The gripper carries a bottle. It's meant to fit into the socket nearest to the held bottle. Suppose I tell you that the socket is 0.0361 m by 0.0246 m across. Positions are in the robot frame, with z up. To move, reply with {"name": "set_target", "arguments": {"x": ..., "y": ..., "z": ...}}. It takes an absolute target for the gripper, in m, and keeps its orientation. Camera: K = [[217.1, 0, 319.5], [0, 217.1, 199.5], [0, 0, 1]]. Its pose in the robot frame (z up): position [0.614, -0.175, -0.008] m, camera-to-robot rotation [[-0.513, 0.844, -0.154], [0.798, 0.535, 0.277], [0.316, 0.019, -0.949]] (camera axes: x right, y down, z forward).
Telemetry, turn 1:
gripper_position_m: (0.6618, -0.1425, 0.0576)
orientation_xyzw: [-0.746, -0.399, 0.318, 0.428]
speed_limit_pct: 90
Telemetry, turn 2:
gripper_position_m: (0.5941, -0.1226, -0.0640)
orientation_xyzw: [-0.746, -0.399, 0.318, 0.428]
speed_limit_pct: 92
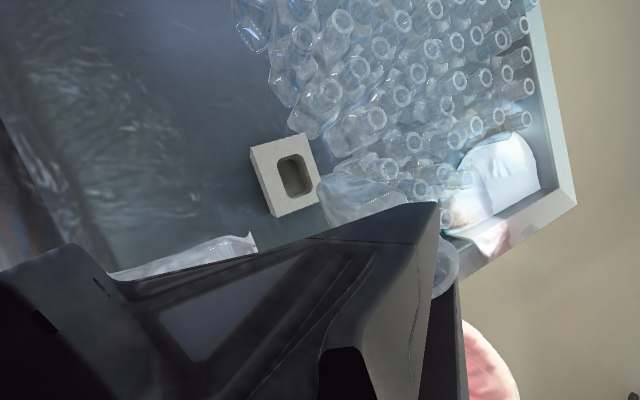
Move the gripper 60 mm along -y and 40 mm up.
{"name": "set_target", "arguments": {"x": 0.5941, "y": -0.1826, "z": -0.0240}}
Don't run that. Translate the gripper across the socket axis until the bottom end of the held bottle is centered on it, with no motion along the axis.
{"name": "set_target", "arguments": {"x": 0.5850, "y": -0.1461, "z": -0.0640}}
